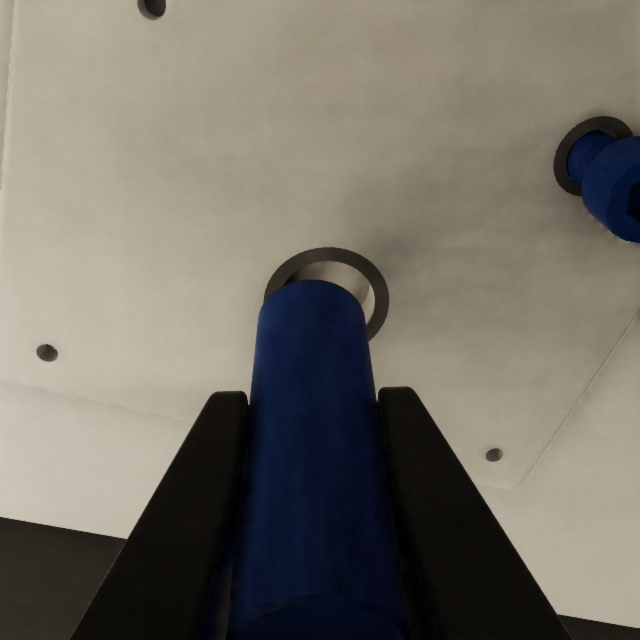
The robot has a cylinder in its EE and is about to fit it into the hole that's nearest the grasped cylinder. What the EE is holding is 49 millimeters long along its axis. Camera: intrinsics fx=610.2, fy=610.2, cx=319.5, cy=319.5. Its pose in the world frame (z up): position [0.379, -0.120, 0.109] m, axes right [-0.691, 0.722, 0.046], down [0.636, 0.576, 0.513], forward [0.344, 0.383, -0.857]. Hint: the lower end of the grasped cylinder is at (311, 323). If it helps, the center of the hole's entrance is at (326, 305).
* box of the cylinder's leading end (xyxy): [257, 277, 364, 364]
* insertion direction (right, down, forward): [-0.05, -0.51, 0.86]
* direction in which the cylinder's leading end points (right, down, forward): [-0.02, -0.59, 0.81]
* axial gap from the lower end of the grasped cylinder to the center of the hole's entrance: 13.4 mm
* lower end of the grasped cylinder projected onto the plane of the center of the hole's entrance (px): (308, 283)
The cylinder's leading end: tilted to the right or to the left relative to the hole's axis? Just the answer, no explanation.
right
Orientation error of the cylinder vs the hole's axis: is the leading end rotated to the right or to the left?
right
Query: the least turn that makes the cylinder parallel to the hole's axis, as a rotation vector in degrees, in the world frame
[3, -4, 0]
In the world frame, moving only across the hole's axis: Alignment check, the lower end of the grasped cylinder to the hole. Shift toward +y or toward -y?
+y
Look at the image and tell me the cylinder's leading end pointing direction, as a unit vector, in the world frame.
[-0.08, -0.04, -1.00]
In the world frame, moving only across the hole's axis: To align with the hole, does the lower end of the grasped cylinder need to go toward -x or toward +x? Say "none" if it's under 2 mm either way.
none
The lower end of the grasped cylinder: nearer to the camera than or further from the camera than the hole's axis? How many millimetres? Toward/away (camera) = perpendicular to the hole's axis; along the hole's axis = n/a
4.7 mm nearer
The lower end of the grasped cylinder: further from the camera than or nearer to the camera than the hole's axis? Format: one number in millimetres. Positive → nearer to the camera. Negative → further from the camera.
+4.7
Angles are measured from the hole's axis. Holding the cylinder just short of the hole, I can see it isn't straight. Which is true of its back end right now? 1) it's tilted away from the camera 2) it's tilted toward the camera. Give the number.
1
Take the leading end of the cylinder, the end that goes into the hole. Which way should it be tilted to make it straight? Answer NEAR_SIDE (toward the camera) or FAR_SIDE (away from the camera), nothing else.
FAR_SIDE
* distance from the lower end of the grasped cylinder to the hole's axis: 5.4 mm
